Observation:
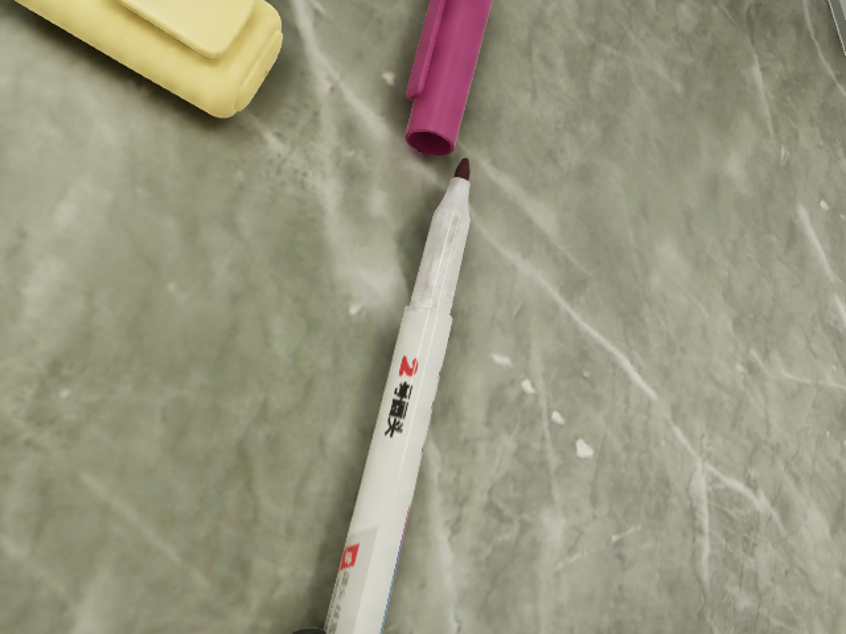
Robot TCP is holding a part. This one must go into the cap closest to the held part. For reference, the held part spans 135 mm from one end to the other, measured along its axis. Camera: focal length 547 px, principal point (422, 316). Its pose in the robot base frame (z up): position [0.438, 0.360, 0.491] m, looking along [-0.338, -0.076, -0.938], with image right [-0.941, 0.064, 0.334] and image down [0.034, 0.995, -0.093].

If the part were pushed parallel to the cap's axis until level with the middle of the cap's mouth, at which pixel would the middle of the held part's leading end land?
(466, 156)

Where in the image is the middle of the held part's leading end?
(466, 158)

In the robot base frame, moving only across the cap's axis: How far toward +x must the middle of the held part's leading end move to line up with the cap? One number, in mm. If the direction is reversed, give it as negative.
8.1

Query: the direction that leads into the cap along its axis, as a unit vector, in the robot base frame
[-0.31, -0.95, 0.00]

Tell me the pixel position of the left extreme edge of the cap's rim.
(408, 138)

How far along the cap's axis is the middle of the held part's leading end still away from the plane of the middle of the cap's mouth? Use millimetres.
0.4 mm

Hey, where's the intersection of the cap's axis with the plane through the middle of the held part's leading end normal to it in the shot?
(429, 145)

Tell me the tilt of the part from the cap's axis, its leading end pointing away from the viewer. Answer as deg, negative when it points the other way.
0.6

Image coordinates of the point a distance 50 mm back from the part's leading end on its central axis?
(411, 384)

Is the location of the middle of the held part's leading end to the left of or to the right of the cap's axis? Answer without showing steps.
right

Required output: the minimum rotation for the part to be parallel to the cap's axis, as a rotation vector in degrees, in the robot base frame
[-1, 0, 0]

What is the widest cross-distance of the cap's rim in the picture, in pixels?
44 px

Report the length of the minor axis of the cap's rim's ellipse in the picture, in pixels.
21 px

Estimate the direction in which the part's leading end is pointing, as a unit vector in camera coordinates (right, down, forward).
[0.23, -0.96, 0.18]

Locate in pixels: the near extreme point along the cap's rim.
(431, 132)

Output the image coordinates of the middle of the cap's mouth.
(429, 143)

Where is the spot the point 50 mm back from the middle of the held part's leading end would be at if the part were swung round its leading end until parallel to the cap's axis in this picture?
(412, 384)
